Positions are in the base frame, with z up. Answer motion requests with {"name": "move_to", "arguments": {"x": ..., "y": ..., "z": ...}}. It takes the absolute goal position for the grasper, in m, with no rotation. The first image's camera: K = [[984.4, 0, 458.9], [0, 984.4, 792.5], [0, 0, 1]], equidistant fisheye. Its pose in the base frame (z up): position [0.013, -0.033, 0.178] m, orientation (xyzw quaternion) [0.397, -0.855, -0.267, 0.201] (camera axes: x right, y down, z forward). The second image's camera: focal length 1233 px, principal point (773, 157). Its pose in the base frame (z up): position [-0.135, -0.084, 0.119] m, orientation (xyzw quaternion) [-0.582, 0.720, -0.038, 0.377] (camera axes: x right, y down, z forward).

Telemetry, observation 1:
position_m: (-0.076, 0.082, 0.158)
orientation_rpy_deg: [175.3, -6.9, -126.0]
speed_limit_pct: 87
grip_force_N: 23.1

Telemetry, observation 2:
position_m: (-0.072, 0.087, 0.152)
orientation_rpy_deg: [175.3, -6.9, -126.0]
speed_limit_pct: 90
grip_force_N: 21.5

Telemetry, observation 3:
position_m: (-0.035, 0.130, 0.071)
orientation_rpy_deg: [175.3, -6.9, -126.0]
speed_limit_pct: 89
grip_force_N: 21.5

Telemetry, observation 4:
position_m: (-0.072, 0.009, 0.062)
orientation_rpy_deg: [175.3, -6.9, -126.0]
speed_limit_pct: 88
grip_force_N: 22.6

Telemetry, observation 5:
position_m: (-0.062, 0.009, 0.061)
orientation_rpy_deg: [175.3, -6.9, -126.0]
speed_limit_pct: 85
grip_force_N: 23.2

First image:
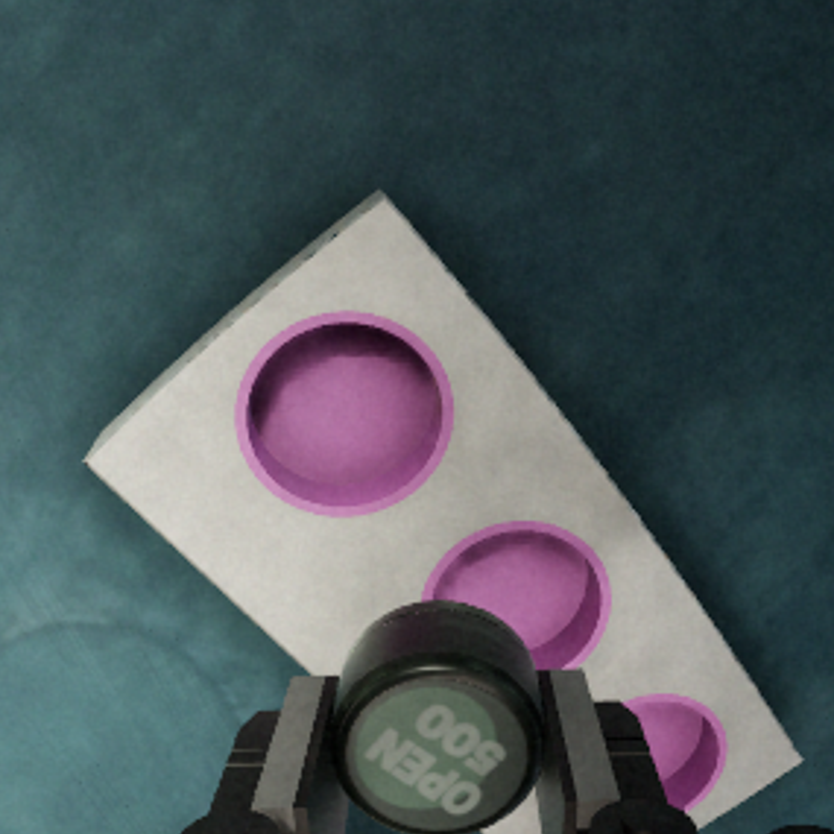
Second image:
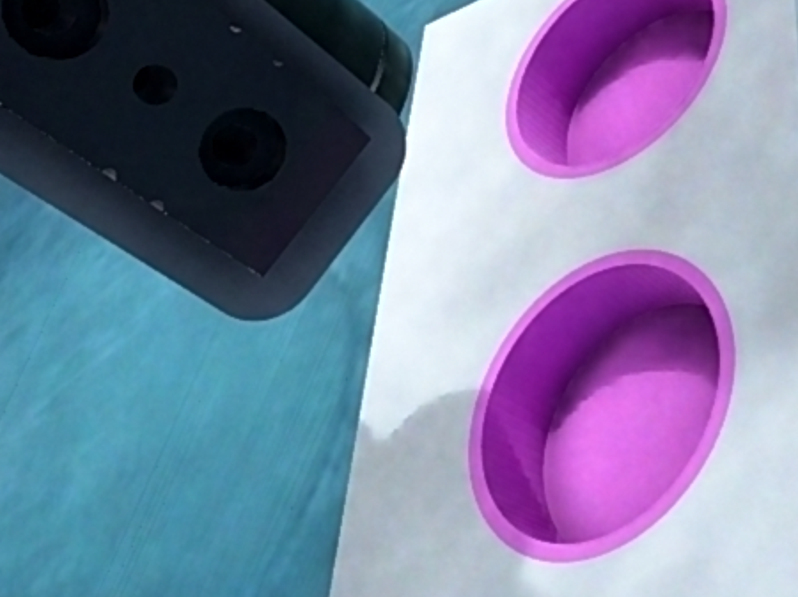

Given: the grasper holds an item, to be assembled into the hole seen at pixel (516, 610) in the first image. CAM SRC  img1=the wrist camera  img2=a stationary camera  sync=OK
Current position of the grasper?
(-0.062, 0.009, 0.061)

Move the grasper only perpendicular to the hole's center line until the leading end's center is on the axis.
{"name": "move_to", "arguments": {"x": -0.078, "y": -0.002, "z": 0.061}}

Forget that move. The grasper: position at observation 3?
(-0.035, 0.130, 0.071)

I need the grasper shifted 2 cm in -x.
{"name": "move_to", "arguments": {"x": -0.082, "y": 0.009, "z": 0.061}}
